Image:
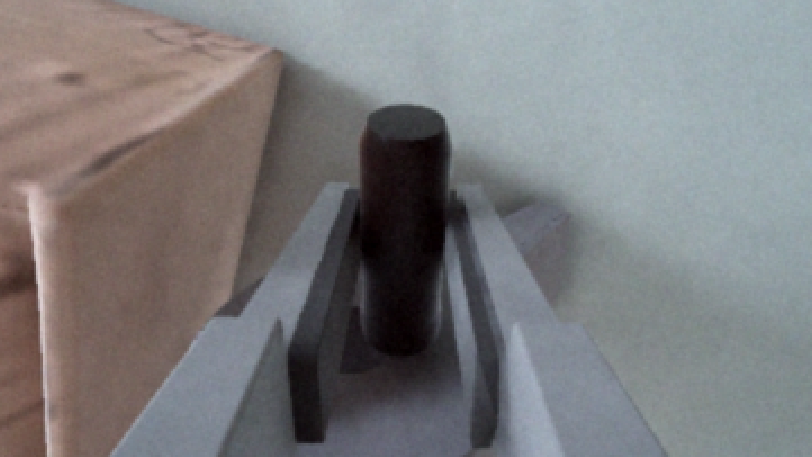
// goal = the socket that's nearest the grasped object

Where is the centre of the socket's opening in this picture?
[352, 337]

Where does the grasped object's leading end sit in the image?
[400, 322]

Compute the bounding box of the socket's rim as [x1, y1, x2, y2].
[305, 306, 399, 374]

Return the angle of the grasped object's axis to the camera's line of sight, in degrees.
38 degrees

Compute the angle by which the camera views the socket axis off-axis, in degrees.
48 degrees

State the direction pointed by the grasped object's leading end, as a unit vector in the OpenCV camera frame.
[-0.02, 0.83, 0.56]

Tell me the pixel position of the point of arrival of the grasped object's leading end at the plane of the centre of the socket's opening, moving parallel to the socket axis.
[400, 336]

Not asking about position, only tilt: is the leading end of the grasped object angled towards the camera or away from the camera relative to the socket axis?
Away

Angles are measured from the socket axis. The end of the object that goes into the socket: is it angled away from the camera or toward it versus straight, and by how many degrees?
Away from the camera, 11°
